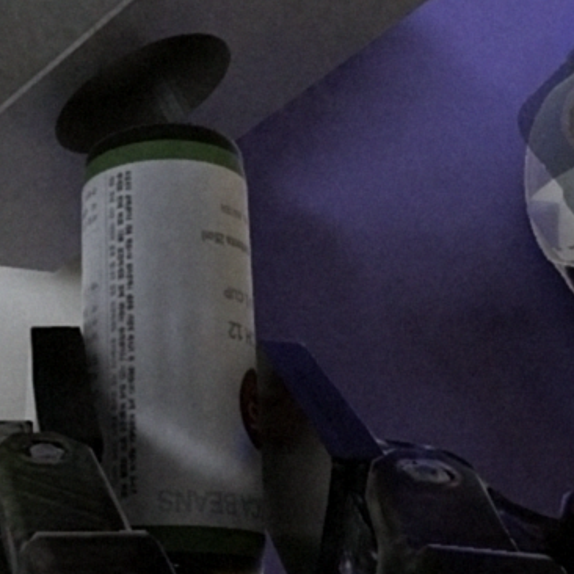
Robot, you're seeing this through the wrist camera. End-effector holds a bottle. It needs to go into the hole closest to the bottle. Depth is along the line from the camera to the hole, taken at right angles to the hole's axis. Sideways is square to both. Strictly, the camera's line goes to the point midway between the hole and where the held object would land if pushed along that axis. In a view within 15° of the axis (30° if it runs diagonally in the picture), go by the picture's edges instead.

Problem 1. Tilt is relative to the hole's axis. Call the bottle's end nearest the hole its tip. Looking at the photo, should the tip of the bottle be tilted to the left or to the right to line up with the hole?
To the left.
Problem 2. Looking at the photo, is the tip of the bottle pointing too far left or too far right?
It's pointing too far right.
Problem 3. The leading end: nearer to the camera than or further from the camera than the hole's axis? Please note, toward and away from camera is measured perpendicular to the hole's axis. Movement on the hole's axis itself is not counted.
Further
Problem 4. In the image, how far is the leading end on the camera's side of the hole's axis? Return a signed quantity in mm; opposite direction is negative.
-5.6
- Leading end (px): (162, 150)
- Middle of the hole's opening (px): (142, 97)
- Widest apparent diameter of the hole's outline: 194 px
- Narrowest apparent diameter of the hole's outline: 84 px
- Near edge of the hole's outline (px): (121, 56)
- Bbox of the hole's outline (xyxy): [55, 33, 230, 153]
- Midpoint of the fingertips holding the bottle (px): (160, 396)
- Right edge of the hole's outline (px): (229, 49)
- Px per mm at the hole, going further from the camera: 3.0
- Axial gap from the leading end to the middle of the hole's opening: 6.7 mm
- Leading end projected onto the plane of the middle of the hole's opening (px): (143, 115)
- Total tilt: 24.0°
